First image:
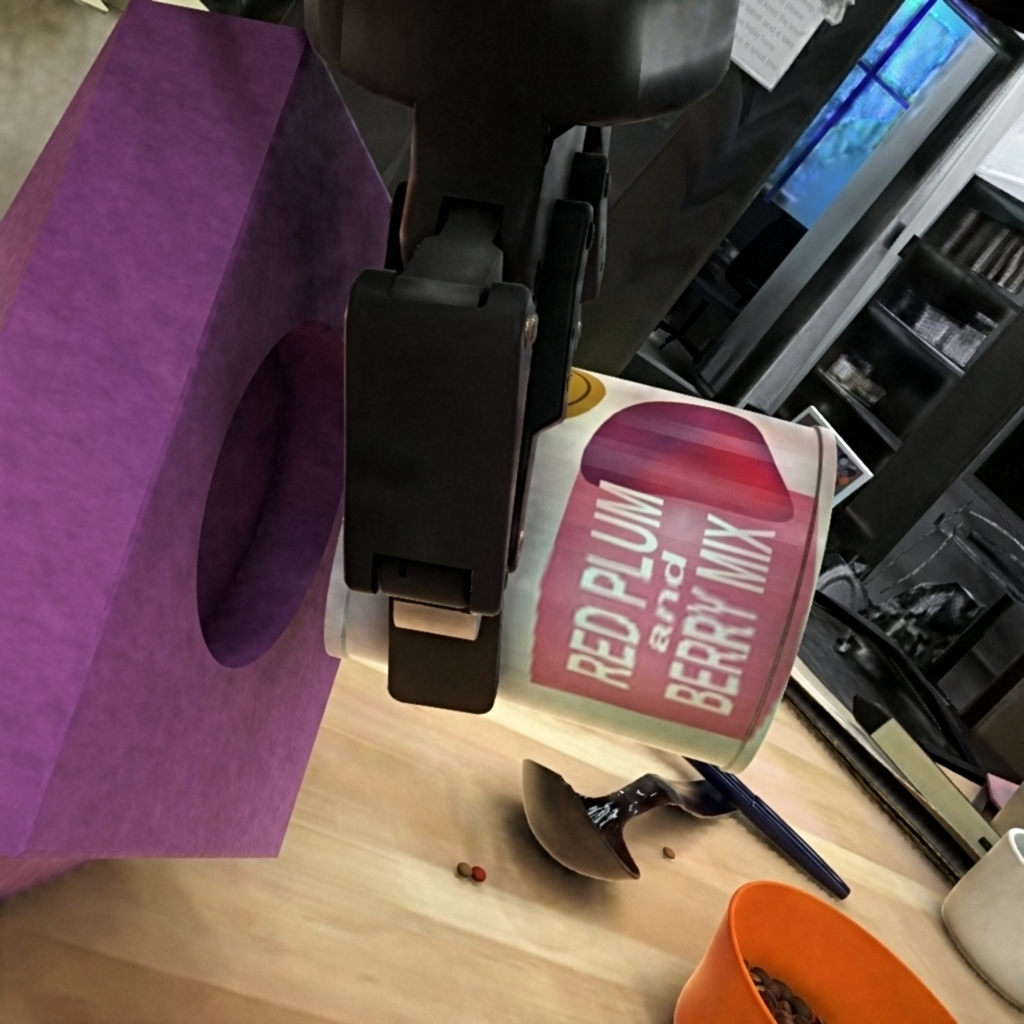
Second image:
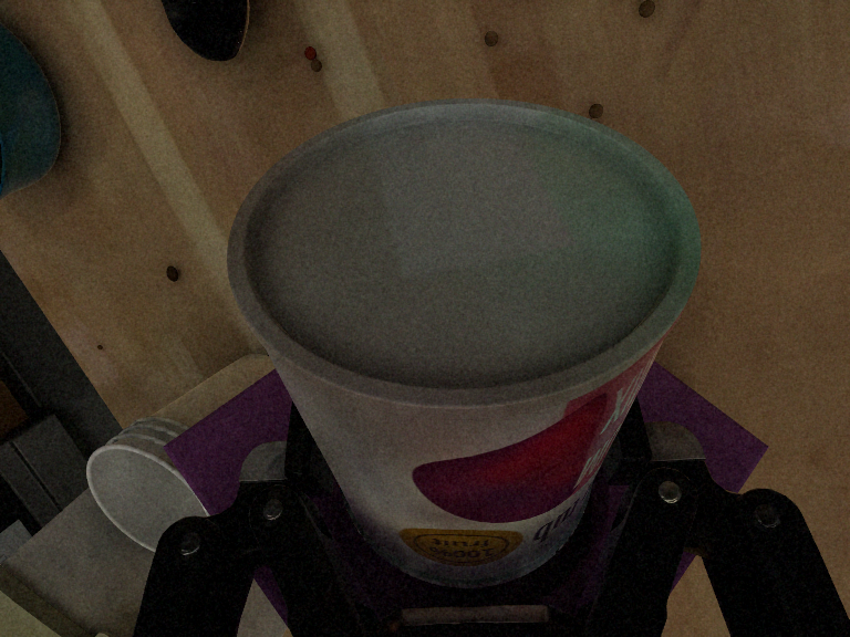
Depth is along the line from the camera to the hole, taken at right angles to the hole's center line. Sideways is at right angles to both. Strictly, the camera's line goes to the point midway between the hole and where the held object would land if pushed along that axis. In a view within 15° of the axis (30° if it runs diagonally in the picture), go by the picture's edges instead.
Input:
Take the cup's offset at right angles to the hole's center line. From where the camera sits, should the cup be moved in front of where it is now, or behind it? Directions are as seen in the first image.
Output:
in front

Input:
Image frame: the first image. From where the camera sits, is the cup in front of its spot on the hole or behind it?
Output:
behind

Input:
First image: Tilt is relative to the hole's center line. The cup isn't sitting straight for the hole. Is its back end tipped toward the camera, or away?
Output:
Away

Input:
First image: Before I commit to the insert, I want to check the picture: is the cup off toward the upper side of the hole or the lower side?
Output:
It's off toward the upper side in the picture.

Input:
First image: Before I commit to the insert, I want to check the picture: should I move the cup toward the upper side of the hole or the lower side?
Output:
Move it toward the lower side in the picture.

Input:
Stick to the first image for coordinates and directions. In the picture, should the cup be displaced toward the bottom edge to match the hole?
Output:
Yes
